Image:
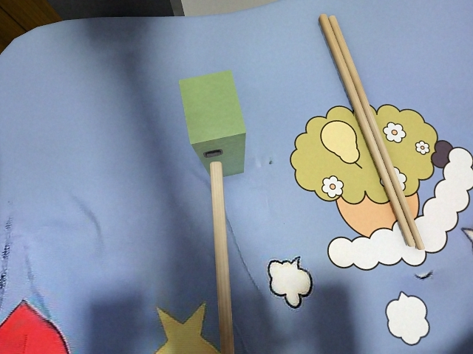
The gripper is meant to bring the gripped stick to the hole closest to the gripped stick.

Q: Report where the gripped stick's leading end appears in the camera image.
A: x=215, y=162
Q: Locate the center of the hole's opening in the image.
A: x=213, y=153
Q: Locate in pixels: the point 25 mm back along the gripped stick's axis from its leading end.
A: x=218, y=210
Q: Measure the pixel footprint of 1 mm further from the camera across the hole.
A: 0.6
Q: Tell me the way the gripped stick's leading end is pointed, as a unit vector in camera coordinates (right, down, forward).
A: [-0.07, -0.99, 0.16]
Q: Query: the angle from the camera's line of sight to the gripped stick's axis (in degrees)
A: 77
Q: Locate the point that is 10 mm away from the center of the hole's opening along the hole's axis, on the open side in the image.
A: x=216, y=170
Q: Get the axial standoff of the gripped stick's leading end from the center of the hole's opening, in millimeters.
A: 7
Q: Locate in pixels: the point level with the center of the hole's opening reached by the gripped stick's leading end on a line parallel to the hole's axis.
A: x=213, y=151
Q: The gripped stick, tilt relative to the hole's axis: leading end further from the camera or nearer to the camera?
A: Nearer
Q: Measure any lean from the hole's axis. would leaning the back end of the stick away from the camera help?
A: no
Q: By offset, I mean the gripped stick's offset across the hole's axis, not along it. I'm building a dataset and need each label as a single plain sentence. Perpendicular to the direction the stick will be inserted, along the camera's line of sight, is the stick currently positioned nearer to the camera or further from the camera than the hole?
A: It is positioned nearer to the camera.
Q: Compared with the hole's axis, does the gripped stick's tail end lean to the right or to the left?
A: Left
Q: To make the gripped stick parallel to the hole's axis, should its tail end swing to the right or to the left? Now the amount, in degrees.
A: 8° right
